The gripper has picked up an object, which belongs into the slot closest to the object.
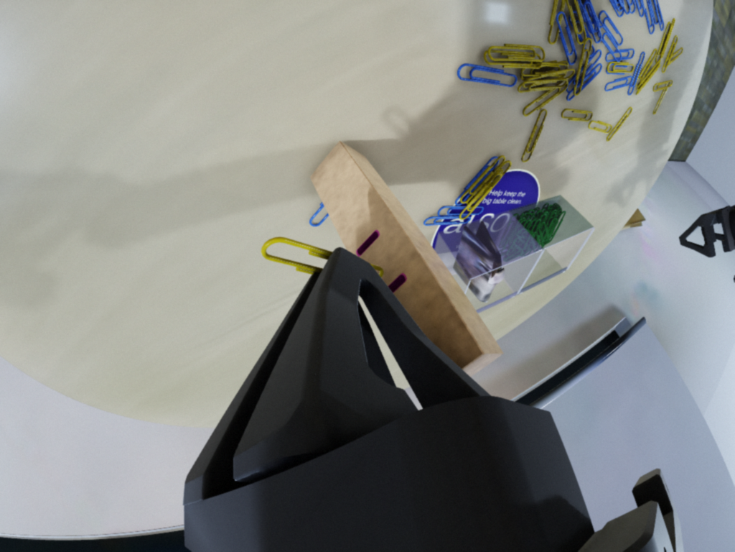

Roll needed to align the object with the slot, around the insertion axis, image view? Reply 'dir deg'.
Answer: ccw 3.9
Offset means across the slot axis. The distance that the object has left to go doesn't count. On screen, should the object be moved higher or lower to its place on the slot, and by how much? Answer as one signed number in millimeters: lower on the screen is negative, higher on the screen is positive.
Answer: -1.8 mm
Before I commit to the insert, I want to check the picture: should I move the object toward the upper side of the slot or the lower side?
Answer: Move it toward the lower side in the picture.
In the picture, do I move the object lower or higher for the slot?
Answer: Move it lower in the picture.
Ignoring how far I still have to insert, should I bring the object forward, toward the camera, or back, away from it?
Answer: I should bring it forward.
